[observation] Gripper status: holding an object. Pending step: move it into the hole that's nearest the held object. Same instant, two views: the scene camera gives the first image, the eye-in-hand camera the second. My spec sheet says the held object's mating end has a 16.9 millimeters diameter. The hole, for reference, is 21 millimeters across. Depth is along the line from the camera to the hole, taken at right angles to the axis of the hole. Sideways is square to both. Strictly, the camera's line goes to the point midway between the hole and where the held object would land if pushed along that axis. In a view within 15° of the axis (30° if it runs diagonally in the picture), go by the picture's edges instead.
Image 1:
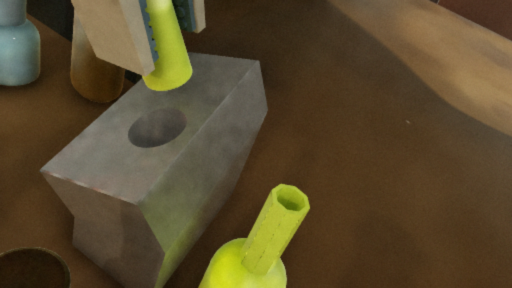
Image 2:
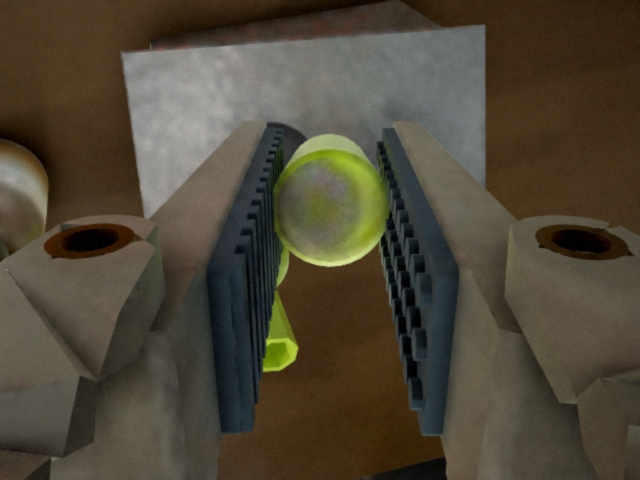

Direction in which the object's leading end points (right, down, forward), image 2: [0.01, -0.25, 0.97]
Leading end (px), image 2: [329, 175]
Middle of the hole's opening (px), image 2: [271, 169]
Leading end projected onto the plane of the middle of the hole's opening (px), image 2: [328, 168]
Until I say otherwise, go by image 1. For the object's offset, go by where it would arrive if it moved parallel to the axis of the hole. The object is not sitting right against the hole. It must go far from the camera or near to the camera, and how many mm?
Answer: Near to the camera, by 8.0 mm.
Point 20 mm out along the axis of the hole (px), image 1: [136, 78]
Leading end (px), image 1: [169, 77]
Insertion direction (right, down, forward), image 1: [0.16, 0.73, 0.66]
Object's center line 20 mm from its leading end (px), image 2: [329, 191]
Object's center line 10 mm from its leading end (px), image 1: [160, 52]
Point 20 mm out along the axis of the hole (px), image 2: [262, 182]
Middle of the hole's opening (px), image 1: [157, 126]
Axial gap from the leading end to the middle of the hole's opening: 12.0 mm
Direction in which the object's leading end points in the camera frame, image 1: [0.16, 0.72, 0.67]
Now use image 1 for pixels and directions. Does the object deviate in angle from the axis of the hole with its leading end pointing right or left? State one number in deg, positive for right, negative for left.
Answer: 0
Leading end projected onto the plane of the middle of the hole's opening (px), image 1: [179, 105]
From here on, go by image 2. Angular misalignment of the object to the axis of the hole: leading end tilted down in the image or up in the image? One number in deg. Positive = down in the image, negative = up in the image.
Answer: -1
